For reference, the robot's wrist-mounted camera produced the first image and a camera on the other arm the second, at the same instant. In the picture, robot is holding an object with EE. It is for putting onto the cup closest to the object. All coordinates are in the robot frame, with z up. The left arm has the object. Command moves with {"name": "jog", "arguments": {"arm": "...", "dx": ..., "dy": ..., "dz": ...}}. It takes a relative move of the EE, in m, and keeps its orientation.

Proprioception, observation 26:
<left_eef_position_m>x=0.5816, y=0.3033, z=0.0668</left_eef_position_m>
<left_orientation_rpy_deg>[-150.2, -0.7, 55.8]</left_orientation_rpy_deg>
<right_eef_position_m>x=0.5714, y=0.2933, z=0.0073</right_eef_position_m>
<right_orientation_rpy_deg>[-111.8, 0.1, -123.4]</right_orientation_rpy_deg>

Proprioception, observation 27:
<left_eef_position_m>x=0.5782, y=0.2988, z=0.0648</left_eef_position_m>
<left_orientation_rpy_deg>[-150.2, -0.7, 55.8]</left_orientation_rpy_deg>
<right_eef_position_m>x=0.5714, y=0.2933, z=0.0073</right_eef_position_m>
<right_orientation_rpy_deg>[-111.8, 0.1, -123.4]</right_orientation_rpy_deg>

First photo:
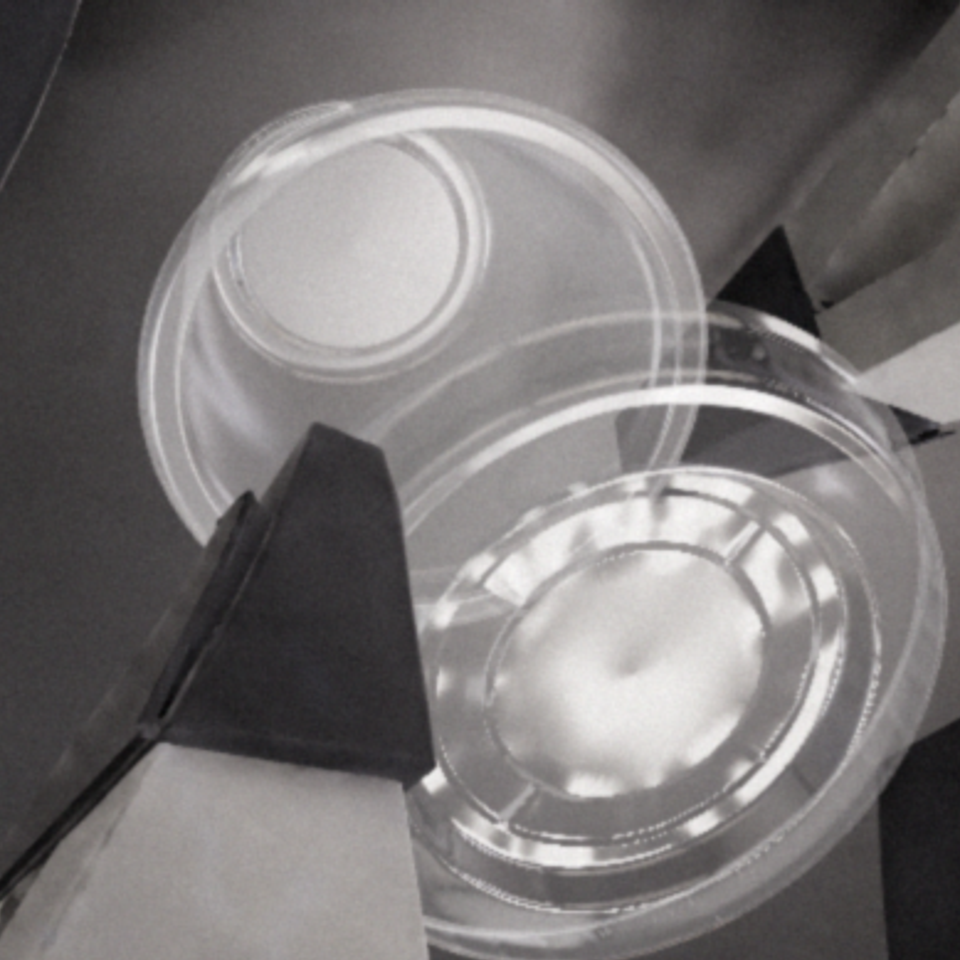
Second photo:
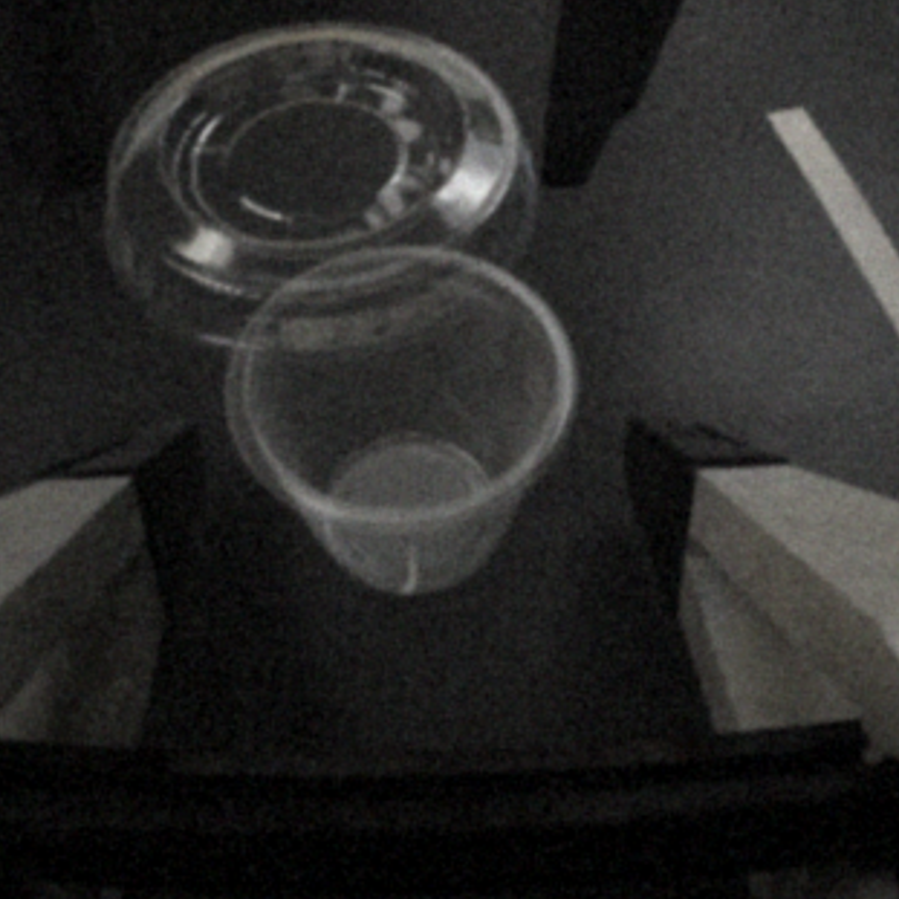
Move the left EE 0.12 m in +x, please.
{"name": "jog", "arguments": {"arm": "left", "dx": 0.1200, "dy": 0.0000, "dz": 0.0000}}
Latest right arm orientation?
[-111.8, 0.1, -123.4]
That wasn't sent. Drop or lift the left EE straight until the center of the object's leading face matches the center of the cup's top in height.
{"name": "jog", "arguments": {"arm": "left", "dx": 0.0000, "dy": 0.0000, "dz": -0.0268}}
